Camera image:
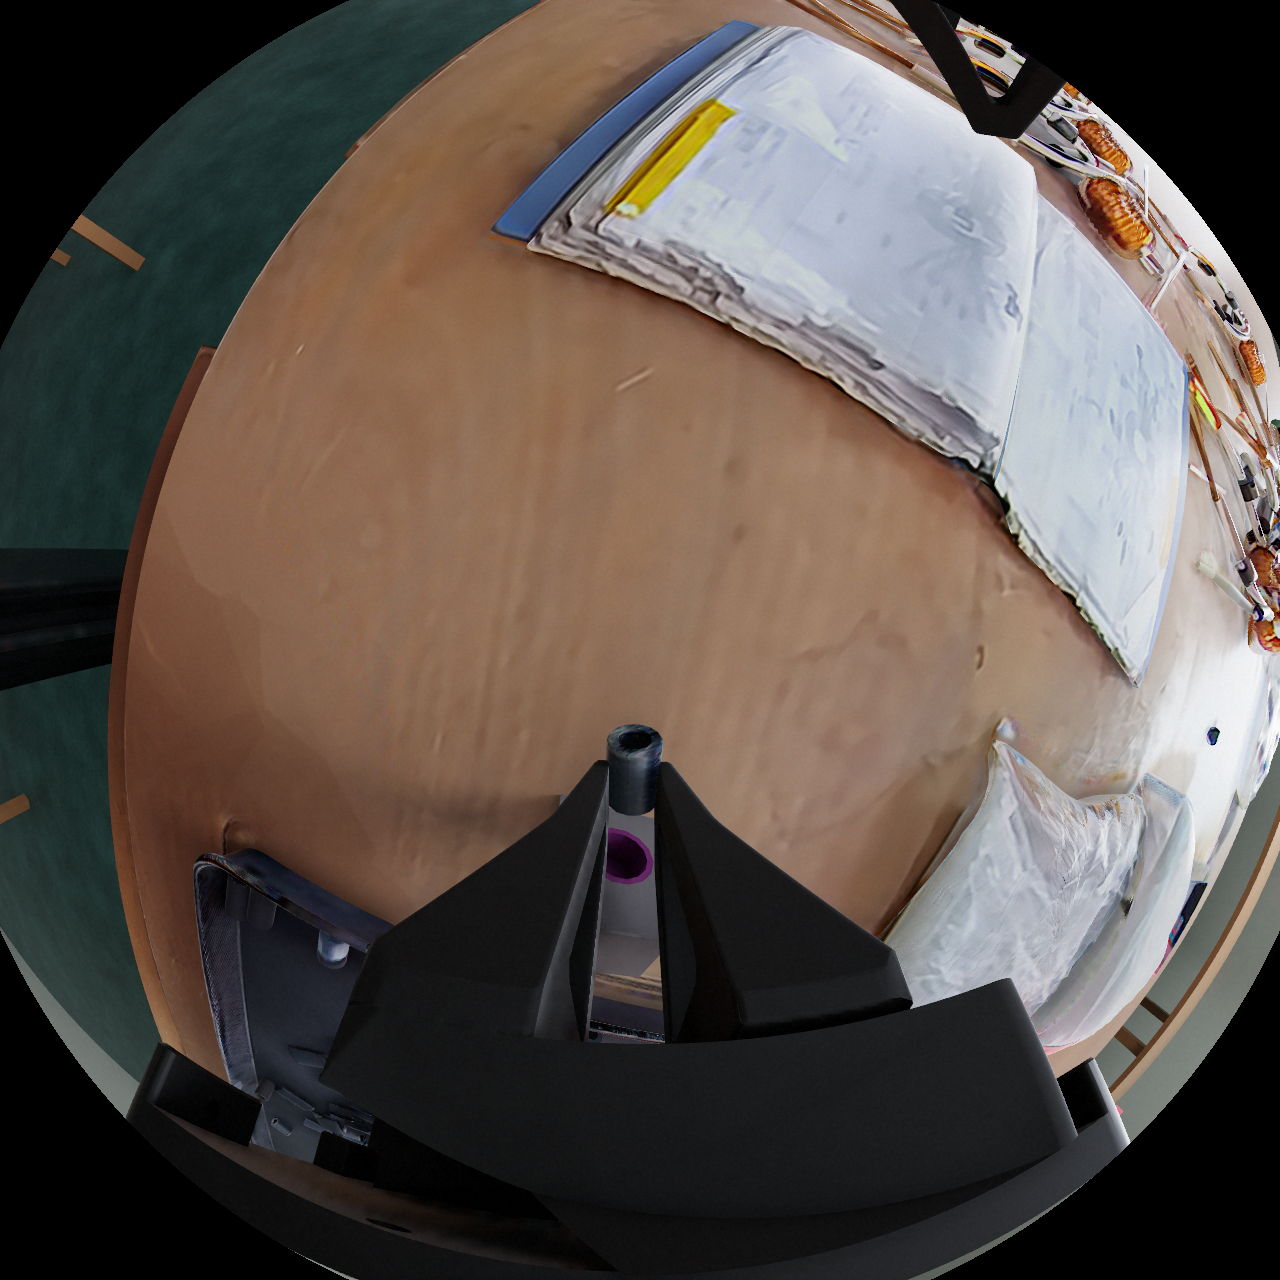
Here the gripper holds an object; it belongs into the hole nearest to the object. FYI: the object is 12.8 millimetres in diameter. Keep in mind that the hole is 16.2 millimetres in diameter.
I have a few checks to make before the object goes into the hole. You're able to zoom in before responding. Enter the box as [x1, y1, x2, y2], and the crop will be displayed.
[540, 710, 730, 900]
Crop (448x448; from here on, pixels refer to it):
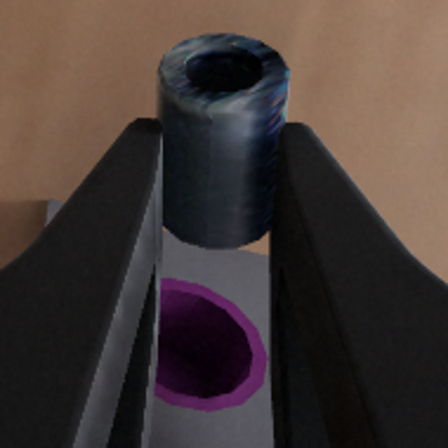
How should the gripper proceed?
Swing the object's tail end 18 degrees right and 7 degrees to the far side, pivoting on its leading end. Shift the object 4.1 mm right. Then slide it straight in.
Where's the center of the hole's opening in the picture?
(187, 341)
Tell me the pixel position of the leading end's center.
(217, 210)
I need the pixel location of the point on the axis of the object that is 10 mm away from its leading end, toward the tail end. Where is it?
(220, 137)
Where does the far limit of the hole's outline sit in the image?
(210, 300)
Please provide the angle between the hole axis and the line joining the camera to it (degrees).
44 degrees
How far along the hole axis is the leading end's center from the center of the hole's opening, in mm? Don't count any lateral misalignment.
20.1 mm
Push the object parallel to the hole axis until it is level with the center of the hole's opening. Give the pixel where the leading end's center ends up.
(155, 327)
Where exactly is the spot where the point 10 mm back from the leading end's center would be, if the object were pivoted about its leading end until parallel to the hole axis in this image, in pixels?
(253, 141)
